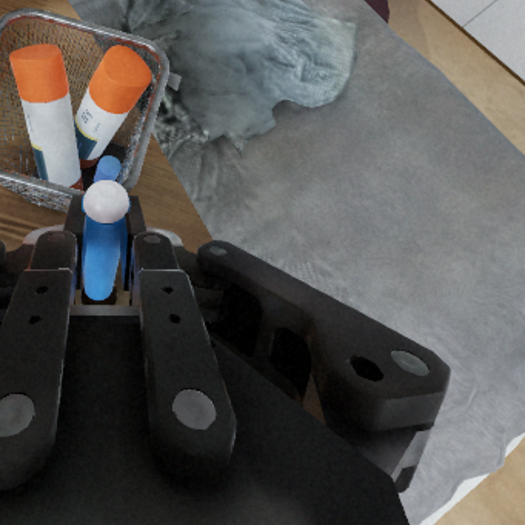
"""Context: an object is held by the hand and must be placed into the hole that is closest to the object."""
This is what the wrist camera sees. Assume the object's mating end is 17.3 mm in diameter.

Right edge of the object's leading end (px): [113, 286]
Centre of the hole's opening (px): [98, 294]

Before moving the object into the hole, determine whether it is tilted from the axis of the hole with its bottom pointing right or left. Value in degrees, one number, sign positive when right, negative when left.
-2

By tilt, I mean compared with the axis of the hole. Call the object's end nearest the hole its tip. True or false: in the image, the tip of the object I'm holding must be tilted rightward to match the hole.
True
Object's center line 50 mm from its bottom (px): [101, 252]

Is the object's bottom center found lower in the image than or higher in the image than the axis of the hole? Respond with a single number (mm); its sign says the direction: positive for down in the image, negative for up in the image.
-4.7

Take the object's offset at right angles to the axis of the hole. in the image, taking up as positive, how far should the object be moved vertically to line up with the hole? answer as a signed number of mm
-4.7 mm

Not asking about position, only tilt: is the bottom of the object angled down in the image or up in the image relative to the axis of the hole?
Down

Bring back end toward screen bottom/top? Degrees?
Toward screen bottom, 14°
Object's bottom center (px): [98, 285]
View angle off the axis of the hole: 3°
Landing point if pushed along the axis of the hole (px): [98, 286]
